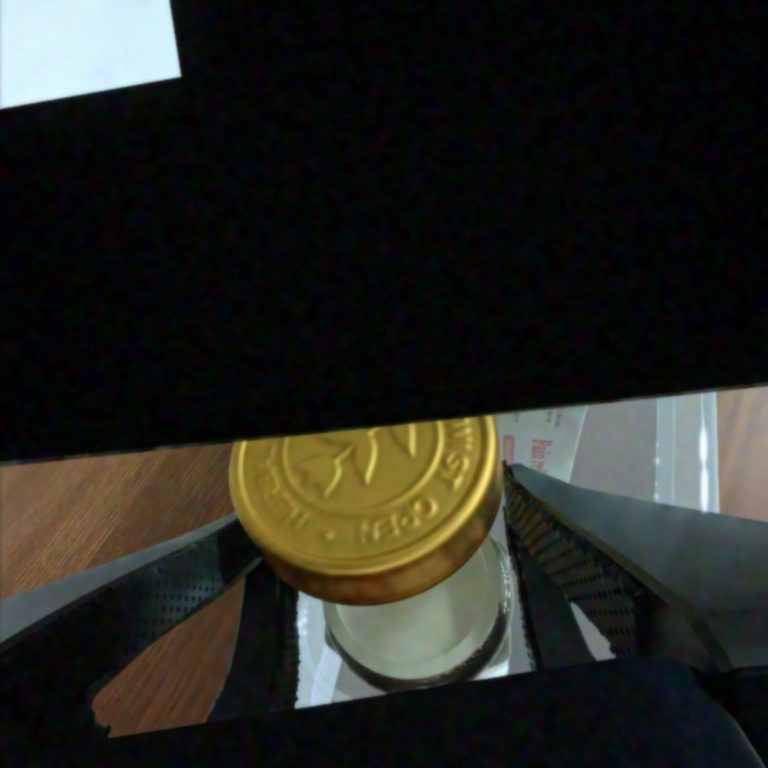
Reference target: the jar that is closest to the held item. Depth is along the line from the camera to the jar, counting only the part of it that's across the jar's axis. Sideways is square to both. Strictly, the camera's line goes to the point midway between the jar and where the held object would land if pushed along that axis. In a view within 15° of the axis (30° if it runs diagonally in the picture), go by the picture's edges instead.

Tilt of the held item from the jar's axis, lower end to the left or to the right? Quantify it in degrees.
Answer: 3 degrees left
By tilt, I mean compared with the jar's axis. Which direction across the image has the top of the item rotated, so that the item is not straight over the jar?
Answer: Right
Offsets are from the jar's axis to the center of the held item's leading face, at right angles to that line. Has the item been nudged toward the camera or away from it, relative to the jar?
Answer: Away from it
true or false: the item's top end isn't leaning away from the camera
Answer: false
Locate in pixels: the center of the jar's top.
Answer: (408, 577)
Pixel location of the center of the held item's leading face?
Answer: (372, 476)
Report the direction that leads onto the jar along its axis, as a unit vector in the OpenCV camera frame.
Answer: [0.17, 0.54, 0.83]
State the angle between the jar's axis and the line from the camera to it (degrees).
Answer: 16
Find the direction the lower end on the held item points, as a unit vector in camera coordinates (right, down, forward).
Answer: [0.16, 0.63, 0.76]
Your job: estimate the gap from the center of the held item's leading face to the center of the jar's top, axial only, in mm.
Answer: 31
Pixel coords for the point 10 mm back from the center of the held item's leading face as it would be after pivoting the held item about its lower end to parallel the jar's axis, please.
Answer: (358, 448)
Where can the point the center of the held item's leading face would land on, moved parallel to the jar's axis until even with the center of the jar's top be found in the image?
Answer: (401, 538)
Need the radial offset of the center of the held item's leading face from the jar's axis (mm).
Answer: 8
